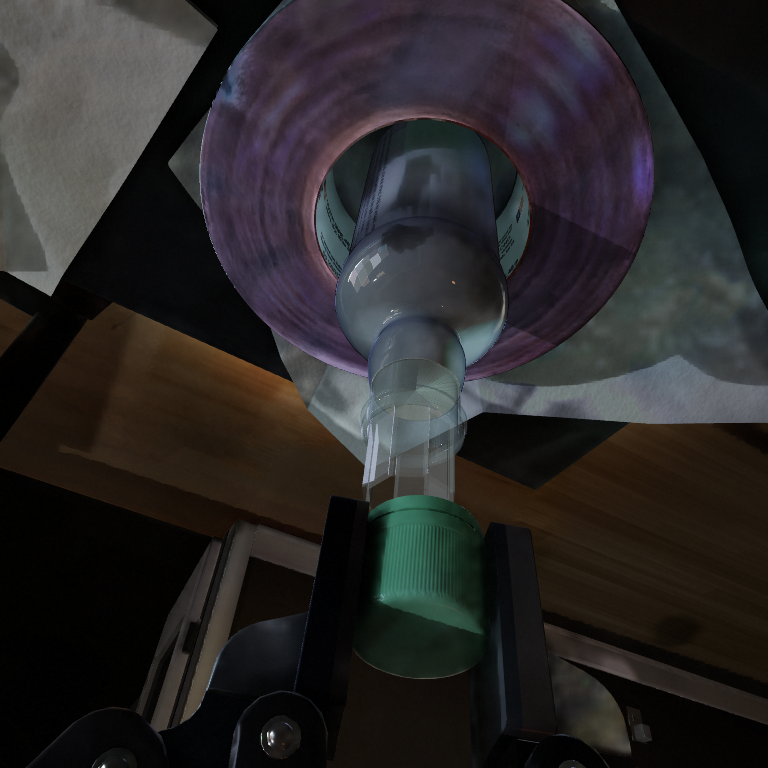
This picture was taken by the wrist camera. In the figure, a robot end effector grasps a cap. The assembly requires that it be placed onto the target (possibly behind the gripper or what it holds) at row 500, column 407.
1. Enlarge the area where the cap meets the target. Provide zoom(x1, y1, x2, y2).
zoom(250, 420, 590, 760)
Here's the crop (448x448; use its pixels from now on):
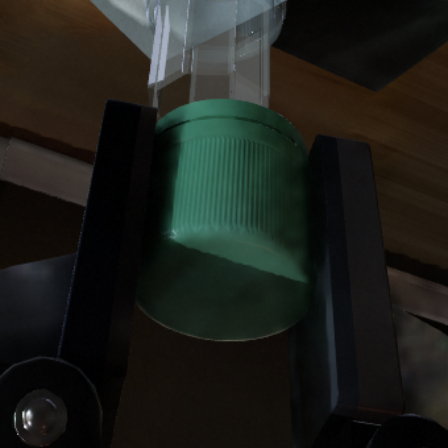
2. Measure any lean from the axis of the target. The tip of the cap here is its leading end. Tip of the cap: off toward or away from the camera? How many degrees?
Away, 9°
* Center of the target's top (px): (208, 106)
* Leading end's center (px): (225, 155)
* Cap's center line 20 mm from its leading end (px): (221, 275)
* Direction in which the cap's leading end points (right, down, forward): [0.08, -0.57, 0.82]
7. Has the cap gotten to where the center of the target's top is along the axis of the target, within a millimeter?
No
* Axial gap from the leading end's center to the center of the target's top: 8.6 mm
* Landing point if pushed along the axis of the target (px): (227, 108)
